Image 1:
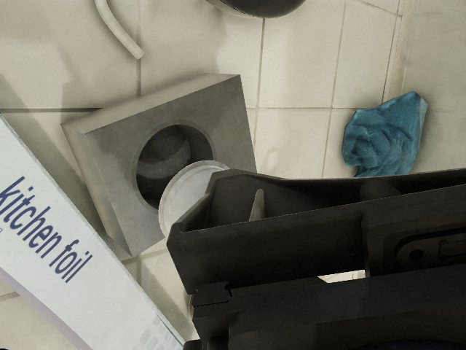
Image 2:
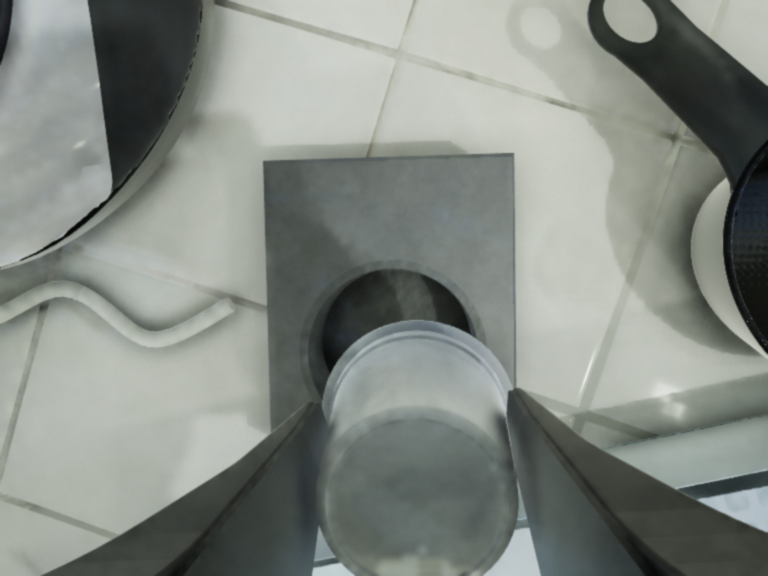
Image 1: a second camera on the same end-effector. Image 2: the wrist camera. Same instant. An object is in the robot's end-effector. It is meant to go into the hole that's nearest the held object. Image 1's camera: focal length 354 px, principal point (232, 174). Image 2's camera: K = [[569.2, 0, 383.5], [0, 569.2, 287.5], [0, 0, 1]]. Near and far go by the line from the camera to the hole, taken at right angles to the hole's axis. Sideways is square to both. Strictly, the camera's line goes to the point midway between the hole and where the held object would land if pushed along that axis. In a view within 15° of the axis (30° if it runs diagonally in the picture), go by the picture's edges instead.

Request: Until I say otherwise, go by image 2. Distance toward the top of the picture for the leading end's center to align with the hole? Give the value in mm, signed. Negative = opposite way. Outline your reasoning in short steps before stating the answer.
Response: Leading end at (418, 415), hole at (392, 353)
Gap along the axis ≈ 36.9 mm
Pushed straight in, it lands at (418, 385)
Its miss has a component of 30.9 px toward the bottom of the picture
Scale that way ≈ 3.0 px/mm
Offset = 30.9 / 3.0 = 10.3 mm
Answer: 10.3

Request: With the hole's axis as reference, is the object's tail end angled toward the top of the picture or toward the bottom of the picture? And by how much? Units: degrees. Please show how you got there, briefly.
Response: Leading end at (418, 415)
30 mm back along its center line: (416, 466)
If it were straight, that would be at (417, 453)
The difference has a component of 13.5 px toward the bottom of the picture
At about 4.62 px/mm, that's 13.5 / 4.62 = 2.9 mm
Its tail end leans asin(2.9 / 30) = 6° that way, so its leading end points toward the top of the picture
Answer: down, 6°
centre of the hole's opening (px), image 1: (177, 169)
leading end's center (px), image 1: (202, 205)
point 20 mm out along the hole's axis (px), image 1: (195, 176)
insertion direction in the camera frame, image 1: [-0.65, -0.24, 0.72]
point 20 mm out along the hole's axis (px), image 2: (388, 364)
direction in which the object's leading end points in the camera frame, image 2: [0.07, -0.14, 0.99]
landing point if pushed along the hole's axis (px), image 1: (167, 188)

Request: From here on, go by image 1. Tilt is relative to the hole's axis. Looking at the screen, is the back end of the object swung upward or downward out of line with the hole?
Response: downward

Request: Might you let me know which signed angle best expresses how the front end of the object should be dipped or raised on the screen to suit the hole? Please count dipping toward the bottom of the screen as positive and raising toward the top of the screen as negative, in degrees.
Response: +4°
